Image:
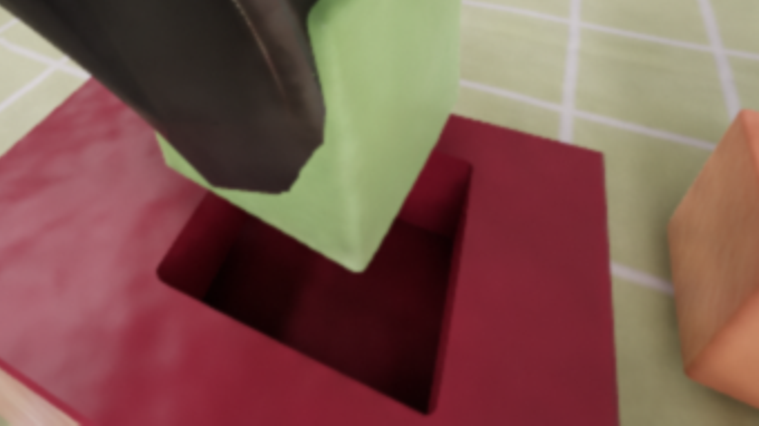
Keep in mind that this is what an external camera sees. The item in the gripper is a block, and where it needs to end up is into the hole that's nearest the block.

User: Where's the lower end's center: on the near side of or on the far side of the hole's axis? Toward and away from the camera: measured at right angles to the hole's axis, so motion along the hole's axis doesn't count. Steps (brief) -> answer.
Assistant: Lower end at x=314, y=129, hole at x=327, y=214
Gap along the axis ≈ 7.5 mm
Pushed straight in, it lands at x=314, y=162
Its miss has a component of 51.8 px to the far side
Scale that way ≈ 5.18 px/mm
Offset = 51.8 / 5.18 = 10.0 mm
Answer: Far side
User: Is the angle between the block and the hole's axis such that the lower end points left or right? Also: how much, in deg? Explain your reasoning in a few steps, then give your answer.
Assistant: Lower end at x=314, y=129
10 mm back along its center line: x=308, y=80
If it were straight, that would be at x=314, y=81
The difference has a component of 6.0 px left
At about 6.83 px/mm, that's 6.0 / 6.83 = 0.9 mm
Its tail end leans asin(0.9 / 10) = 5° that way, so its lower end points right
Answer: Right, 5 degrees
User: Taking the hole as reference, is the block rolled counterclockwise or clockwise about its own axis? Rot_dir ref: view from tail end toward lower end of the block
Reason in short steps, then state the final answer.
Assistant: Across its lower end, its midline runs from x=231, y=96 to x=422, y=173
Matched to the hole, that would run from x=220, y=107 to x=429, y=156
So it's rolled about 11° clockwise
Answer: Clockwise
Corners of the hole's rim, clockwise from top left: x=268, y=100, x=481, y=162, x=434, y=419, x=148, y=276
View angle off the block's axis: 46 degrees
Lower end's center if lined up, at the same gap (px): x=328, y=181
